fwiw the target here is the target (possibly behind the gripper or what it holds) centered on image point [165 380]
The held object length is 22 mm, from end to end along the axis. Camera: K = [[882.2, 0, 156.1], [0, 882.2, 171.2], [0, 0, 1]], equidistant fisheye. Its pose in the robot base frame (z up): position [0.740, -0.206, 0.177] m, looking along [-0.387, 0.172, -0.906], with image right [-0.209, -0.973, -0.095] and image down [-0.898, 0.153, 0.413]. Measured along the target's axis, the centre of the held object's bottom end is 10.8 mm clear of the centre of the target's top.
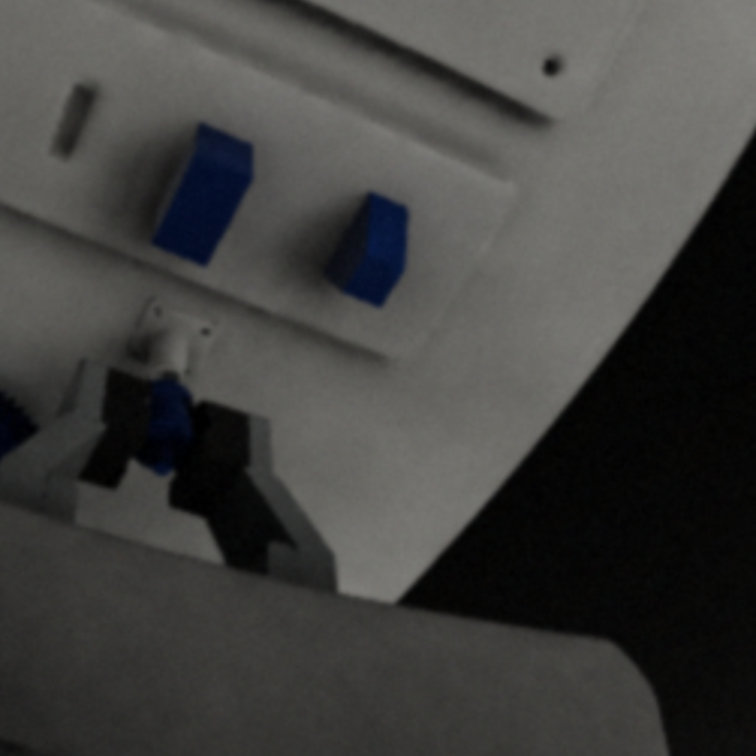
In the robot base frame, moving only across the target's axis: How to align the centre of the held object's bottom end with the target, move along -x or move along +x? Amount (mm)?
-x, 2.0 mm
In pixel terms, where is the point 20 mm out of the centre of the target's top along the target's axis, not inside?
(156, 440)
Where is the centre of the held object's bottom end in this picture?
(161, 404)
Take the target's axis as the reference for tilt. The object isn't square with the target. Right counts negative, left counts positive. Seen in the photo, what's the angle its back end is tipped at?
-5°
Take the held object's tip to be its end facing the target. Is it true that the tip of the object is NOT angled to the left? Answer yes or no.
no
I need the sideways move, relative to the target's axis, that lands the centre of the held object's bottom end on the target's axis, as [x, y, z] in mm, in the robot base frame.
[-2.0, 0.6, 0.0]
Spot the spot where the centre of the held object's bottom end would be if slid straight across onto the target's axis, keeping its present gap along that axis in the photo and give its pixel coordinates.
(160, 411)
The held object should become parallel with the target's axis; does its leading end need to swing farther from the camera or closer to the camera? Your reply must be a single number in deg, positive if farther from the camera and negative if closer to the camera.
-4
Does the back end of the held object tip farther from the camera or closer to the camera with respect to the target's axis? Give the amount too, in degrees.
closer, 4°
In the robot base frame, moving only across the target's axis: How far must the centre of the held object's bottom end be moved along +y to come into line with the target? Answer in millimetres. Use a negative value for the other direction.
0.6
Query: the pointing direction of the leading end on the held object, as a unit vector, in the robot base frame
[-0.04, 0.11, -0.99]
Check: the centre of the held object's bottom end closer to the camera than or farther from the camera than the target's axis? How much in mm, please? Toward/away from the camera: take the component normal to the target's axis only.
closer, 2.1 mm
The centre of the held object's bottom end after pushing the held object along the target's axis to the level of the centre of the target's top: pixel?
(165, 373)
